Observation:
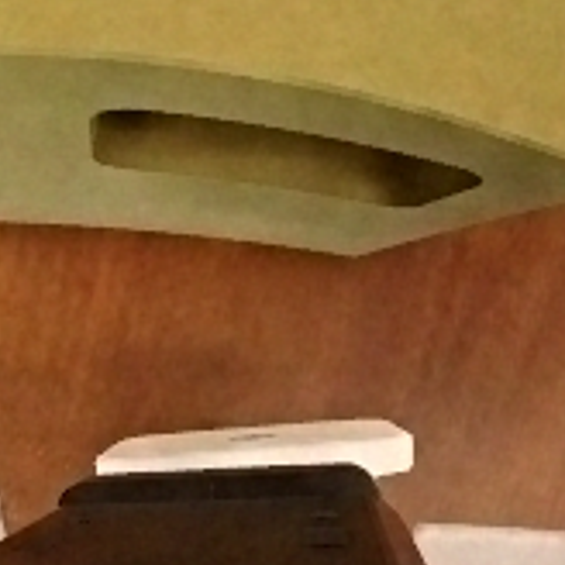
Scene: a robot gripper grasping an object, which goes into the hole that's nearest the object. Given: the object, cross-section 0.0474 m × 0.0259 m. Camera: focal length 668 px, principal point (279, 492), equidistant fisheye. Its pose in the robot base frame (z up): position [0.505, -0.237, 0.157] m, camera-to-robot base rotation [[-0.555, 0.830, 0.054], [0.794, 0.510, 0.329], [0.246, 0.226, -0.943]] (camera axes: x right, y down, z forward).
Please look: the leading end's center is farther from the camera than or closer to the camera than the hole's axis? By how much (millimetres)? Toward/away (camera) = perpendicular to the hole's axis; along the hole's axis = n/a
20.3 mm farther
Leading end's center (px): (252, 436)
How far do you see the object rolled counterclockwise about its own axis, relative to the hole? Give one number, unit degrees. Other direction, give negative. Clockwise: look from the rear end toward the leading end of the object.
11.9
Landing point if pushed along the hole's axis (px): (276, 197)
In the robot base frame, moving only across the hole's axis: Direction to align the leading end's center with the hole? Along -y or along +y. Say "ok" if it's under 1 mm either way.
-y
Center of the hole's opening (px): (280, 162)
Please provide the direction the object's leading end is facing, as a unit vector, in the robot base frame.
[-0.78, -0.62, -0.03]
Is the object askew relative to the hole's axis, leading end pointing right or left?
Left
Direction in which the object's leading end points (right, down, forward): [-0.07, -0.97, -0.22]
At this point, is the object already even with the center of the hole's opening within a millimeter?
No
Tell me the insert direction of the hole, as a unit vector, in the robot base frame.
[-0.87, -0.49, 0.00]
